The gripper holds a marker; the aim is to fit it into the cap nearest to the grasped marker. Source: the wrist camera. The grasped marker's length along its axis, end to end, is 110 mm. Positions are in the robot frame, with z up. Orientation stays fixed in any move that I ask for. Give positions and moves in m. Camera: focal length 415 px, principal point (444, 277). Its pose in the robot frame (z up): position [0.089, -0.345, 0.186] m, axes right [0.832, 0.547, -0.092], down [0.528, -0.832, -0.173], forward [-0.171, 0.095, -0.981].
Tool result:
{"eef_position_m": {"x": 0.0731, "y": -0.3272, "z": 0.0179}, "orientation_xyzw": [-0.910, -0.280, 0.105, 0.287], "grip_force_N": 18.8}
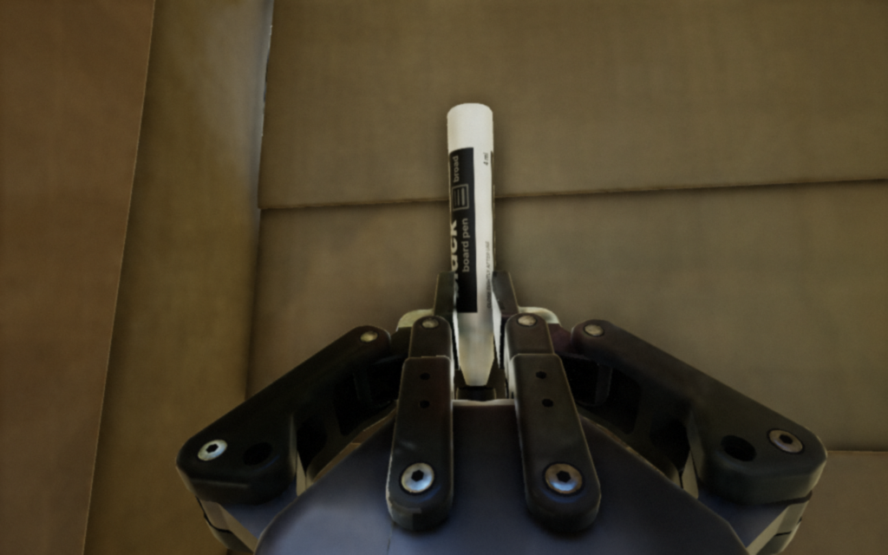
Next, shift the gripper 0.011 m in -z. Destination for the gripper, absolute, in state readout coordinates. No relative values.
{"x": 0.0731, "y": -0.3272, "z": 0.0069}
